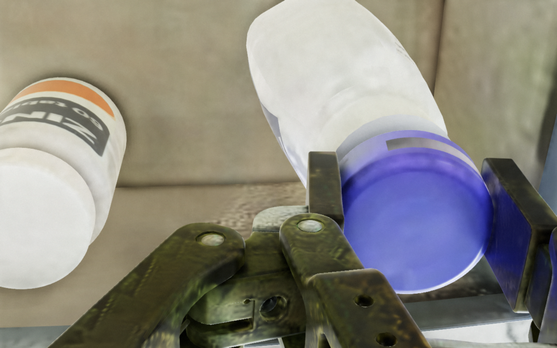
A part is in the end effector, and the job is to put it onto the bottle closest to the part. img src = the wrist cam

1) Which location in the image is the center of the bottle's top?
(393, 178)

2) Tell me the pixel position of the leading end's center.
(402, 197)

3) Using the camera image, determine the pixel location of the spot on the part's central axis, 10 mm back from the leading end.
(407, 216)

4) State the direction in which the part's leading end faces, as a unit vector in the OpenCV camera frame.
[0.04, -0.45, 0.89]

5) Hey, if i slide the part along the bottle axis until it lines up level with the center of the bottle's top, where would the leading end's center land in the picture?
(396, 188)

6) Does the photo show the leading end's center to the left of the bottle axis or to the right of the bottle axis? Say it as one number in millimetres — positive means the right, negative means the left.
0.9

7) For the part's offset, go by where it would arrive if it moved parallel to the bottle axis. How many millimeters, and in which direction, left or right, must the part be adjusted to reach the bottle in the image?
0.9 mm, left

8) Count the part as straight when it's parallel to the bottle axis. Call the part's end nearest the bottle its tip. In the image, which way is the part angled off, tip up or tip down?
Tip up

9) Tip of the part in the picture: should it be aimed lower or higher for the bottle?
lower

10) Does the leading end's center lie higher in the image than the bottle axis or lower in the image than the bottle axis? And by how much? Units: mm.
3.0 mm lower

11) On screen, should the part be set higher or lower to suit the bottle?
higher

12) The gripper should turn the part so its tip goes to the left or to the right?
So the tip goes to the left.

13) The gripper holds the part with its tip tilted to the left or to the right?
The tip is tilted to the right.

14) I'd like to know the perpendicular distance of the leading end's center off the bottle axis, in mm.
3.1
